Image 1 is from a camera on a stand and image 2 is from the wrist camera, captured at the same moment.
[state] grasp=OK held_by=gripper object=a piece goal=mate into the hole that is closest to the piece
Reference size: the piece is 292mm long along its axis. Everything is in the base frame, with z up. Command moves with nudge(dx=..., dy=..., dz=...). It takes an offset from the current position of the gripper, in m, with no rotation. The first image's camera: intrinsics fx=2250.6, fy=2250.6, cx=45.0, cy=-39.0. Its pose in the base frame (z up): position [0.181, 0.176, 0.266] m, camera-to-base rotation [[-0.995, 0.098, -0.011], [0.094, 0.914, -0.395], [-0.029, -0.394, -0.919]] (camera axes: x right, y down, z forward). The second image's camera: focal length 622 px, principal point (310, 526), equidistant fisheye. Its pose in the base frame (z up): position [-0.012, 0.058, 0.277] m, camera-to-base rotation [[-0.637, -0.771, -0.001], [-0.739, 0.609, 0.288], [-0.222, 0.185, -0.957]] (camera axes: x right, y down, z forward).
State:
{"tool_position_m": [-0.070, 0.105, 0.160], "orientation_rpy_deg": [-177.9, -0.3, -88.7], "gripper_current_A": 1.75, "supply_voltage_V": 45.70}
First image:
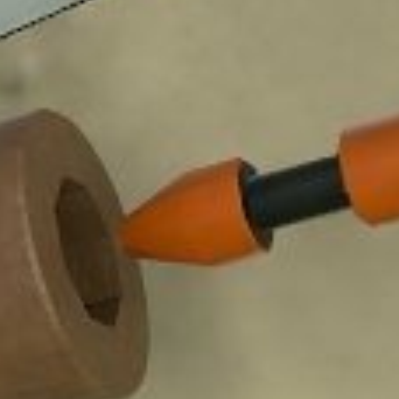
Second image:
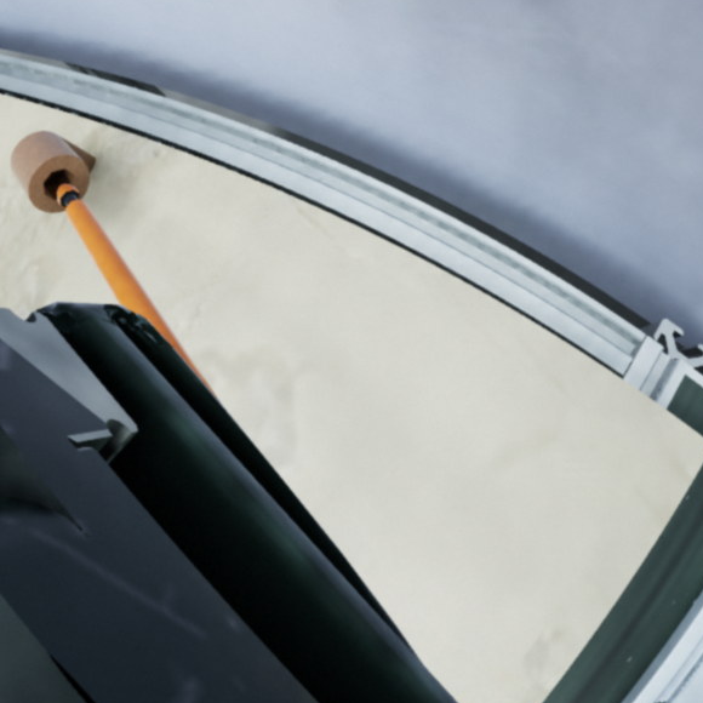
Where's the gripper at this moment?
[-0.070, 0.105, 0.160]
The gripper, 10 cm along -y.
nudge(dx=0.000, dy=-0.100, dz=0.000)
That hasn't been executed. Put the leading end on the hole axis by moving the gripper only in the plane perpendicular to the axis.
nudge(dx=0.000, dy=0.000, dz=0.000)
